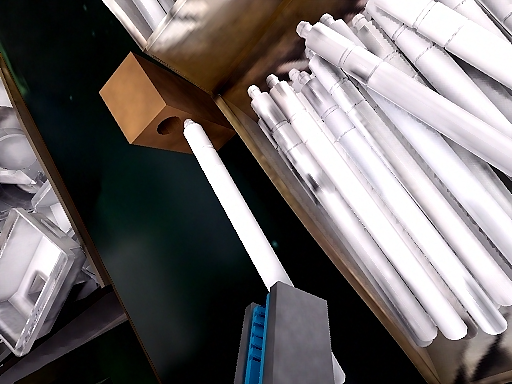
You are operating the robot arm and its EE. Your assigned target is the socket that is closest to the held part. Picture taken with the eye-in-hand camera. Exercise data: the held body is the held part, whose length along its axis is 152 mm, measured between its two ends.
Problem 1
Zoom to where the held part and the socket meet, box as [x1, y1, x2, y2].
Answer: [130, 70, 250, 190]
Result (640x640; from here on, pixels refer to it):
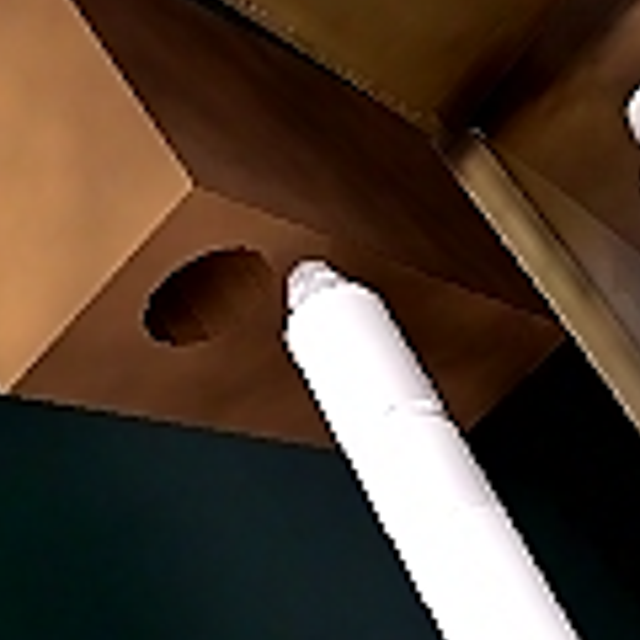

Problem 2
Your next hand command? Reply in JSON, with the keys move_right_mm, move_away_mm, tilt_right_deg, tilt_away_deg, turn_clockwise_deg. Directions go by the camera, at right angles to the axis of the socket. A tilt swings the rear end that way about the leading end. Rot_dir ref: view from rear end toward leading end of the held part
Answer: {"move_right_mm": -10.6, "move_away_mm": -4.9, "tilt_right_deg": 4, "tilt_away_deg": 16, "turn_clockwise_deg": 0}
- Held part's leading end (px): [310, 279]
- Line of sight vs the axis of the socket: 58 degrees
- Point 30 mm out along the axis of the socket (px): [346, 506]
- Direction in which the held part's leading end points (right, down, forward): [-0.46, -0.74, 0.48]
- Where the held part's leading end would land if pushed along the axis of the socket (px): [302, 268]
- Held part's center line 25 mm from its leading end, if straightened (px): [423, 447]
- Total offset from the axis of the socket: 12 mm
